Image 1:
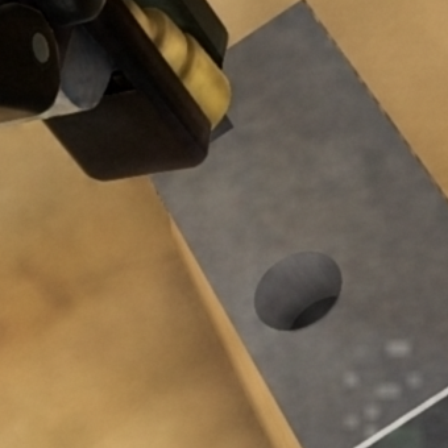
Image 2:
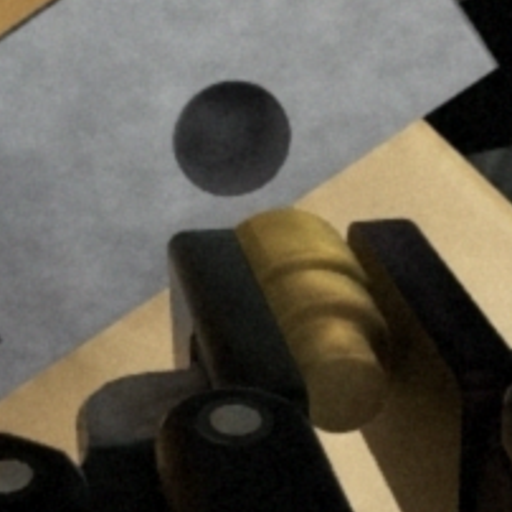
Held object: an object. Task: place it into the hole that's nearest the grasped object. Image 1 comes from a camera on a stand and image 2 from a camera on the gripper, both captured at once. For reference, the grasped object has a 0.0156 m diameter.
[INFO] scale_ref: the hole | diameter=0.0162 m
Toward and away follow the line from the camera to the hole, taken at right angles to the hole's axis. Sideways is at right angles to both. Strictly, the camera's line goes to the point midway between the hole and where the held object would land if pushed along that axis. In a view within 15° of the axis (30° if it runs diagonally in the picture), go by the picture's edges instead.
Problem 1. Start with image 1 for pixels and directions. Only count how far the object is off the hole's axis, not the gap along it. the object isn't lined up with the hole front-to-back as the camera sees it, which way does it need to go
forward, toward the camera
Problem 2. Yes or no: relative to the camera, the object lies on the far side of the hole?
Yes
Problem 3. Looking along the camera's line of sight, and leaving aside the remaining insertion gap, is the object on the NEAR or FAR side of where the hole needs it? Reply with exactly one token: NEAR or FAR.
FAR
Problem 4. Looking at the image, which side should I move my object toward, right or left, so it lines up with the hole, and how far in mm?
Left, 3 mm
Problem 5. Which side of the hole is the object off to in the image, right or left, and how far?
Right, 3 mm
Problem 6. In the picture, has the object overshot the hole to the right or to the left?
It has overshot to the right.
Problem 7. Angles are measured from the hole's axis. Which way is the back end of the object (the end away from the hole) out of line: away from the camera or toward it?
Away from the camera
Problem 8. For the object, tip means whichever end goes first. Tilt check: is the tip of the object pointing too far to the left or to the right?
right
